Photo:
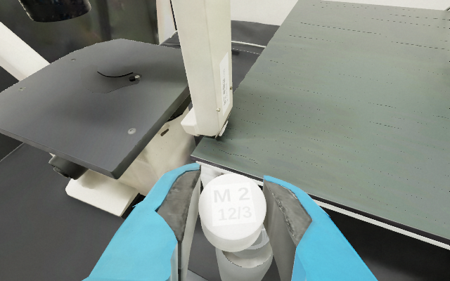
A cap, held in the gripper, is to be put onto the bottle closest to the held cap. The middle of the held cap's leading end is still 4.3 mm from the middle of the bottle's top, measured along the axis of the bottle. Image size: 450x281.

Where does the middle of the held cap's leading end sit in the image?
(231, 218)

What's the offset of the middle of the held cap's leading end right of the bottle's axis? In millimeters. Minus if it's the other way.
-12

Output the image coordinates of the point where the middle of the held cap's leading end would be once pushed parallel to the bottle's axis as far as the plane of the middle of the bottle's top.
(231, 220)

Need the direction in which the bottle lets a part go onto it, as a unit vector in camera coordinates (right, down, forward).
[0.02, 0.67, 0.74]

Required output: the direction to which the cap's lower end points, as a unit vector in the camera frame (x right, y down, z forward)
[0.01, 0.62, 0.78]

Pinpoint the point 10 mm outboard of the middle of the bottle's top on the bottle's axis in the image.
(249, 216)

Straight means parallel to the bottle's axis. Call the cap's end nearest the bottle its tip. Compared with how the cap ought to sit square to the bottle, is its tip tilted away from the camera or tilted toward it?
Away from the camera

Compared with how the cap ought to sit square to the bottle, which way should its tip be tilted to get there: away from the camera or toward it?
Toward it

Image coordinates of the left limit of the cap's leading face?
(201, 214)

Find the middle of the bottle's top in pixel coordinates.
(248, 222)

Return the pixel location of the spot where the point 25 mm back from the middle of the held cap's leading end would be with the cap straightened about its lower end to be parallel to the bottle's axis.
(231, 201)

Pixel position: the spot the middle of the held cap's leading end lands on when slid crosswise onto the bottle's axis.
(248, 219)

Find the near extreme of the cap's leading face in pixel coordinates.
(227, 251)
